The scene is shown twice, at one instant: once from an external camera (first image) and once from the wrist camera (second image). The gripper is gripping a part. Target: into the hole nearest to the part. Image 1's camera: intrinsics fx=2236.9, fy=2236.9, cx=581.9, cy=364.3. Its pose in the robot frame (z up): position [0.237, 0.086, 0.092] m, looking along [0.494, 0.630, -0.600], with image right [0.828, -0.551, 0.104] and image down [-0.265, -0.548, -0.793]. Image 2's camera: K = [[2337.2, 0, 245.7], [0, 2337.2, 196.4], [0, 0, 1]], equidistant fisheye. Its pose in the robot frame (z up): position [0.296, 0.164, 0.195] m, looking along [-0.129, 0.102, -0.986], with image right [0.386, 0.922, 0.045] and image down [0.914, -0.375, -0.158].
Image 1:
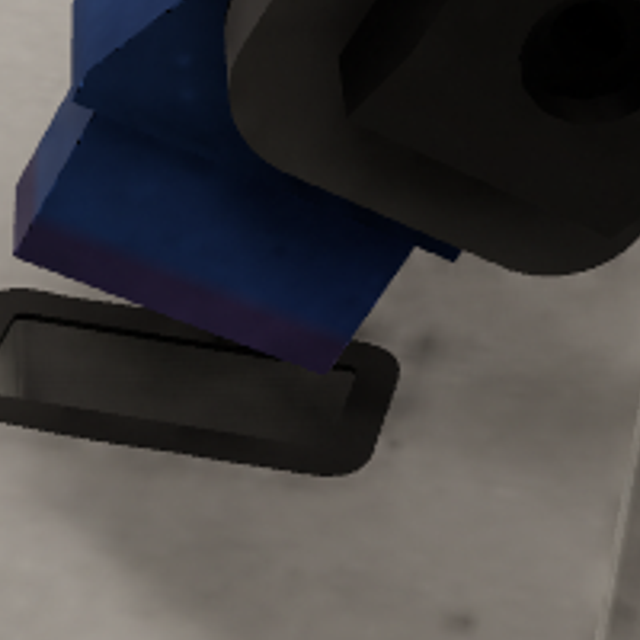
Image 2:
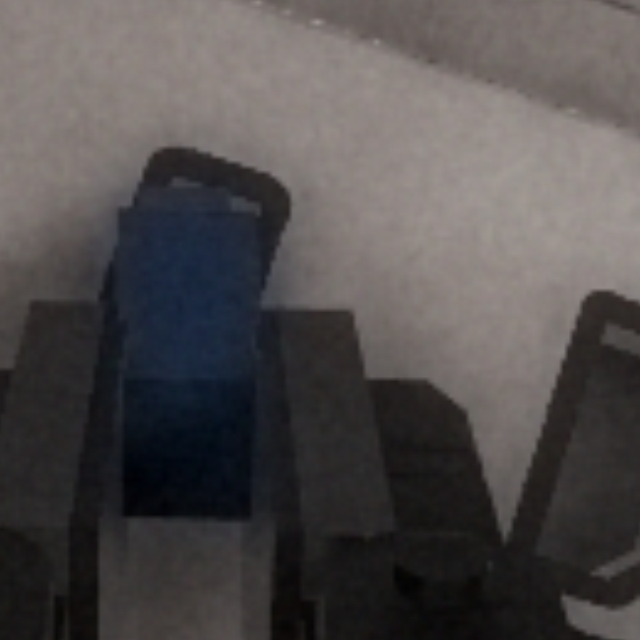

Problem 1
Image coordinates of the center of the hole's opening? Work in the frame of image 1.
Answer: [168, 378]
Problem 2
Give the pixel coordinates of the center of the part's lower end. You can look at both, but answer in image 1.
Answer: [171, 283]
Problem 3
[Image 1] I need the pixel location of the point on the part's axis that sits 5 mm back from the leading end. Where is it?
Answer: [215, 213]
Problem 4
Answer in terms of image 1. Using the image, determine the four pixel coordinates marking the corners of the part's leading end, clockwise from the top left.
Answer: [12, 187], [314, 306], [325, 377], [11, 258]
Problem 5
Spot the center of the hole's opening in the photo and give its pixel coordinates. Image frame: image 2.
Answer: [177, 306]
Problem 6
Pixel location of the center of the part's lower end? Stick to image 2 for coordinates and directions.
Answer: [182, 300]
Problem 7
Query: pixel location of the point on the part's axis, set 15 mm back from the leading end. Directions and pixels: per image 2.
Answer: [185, 377]
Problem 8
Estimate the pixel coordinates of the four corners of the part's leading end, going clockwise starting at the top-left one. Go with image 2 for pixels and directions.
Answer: [139, 185], [228, 186], [224, 411], [138, 410]
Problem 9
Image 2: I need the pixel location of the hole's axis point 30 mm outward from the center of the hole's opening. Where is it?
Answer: [184, 254]
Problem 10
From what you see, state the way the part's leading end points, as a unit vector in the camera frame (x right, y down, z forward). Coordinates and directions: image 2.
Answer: [-0.04, -0.31, 0.95]
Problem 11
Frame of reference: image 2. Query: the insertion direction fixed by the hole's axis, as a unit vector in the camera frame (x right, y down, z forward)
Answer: [-0.04, 0.16, 0.99]
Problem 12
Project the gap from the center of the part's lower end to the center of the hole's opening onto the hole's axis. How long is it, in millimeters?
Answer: 6.1 mm
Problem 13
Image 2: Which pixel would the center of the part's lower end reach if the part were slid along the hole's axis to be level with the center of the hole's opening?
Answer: [181, 309]
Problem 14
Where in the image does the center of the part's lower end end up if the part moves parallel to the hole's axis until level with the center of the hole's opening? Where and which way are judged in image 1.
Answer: [172, 374]
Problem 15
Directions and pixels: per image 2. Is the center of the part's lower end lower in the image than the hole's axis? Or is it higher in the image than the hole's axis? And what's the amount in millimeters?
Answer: 0.2 mm lower
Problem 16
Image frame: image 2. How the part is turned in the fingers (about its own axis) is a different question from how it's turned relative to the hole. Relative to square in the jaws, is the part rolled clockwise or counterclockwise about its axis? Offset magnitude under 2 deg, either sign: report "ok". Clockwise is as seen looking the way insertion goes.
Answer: ok
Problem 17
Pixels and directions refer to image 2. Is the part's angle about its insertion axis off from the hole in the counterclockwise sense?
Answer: Yes.
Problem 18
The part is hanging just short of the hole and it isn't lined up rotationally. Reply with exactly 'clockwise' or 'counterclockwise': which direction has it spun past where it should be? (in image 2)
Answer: counterclockwise
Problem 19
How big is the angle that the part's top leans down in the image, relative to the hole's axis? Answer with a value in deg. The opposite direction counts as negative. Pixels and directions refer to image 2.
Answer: 27
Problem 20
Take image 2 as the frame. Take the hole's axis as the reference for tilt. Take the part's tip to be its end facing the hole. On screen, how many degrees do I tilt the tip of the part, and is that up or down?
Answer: 27°, down
